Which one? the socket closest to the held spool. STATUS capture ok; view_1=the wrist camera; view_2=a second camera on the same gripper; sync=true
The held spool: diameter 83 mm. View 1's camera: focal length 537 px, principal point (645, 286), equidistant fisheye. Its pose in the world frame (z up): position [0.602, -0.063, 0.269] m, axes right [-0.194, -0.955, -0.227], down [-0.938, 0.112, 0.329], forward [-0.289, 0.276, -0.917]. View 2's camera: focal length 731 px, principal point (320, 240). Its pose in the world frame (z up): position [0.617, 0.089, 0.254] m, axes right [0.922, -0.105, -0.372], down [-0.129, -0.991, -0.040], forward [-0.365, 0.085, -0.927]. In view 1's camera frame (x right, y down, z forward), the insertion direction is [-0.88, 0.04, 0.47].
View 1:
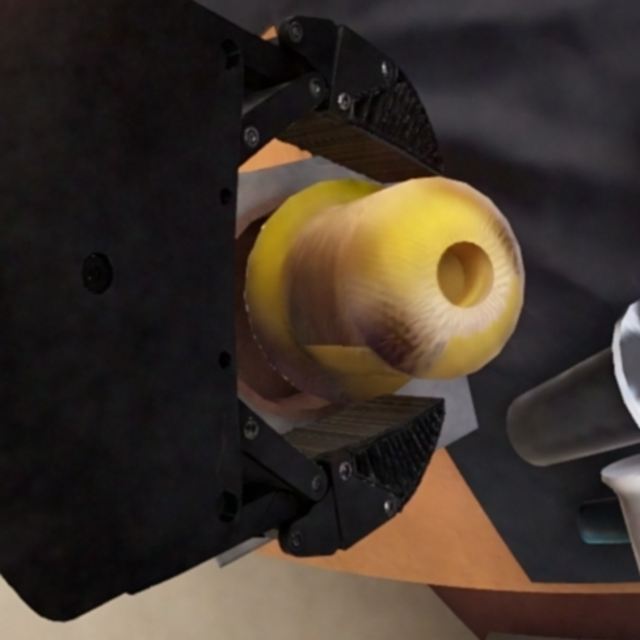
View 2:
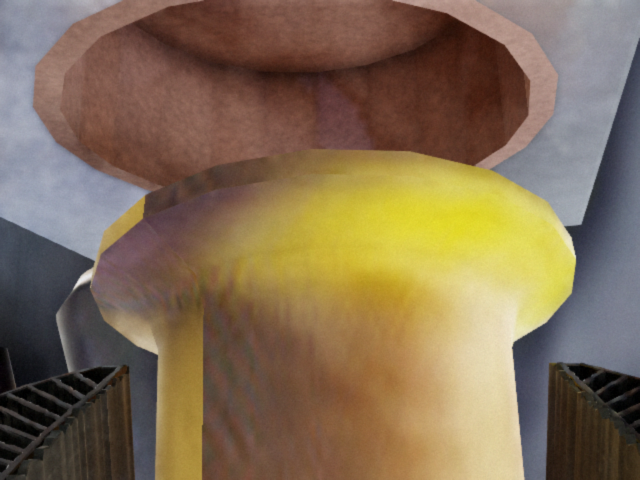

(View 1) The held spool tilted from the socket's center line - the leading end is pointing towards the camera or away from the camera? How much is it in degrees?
away, 13°

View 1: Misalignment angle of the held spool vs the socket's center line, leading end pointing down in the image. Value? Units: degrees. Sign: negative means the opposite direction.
1

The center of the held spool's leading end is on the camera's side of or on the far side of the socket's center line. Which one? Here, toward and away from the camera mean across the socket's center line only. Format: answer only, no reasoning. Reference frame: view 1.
far side

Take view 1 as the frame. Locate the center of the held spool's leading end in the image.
(351, 290)

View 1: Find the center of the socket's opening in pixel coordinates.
(307, 306)

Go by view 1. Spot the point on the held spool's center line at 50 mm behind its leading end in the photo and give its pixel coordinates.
(400, 282)

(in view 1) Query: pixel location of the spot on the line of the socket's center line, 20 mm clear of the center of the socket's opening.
(329, 306)

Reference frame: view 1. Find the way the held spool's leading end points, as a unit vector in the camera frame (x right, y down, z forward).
[-0.75, 0.05, 0.66]

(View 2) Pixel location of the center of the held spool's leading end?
(332, 286)

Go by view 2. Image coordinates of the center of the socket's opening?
(298, 128)

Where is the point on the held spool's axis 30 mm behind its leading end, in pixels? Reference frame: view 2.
(339, 453)

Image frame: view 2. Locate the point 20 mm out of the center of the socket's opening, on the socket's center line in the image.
(299, 230)

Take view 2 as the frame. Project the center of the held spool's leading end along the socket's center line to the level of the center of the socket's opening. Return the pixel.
(328, 137)

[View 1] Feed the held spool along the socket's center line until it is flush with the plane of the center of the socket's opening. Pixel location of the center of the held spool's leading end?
(317, 292)

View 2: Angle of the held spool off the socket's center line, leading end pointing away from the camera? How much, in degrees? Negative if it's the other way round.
13

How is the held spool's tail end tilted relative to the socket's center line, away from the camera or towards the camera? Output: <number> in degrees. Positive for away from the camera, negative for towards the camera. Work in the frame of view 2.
-13
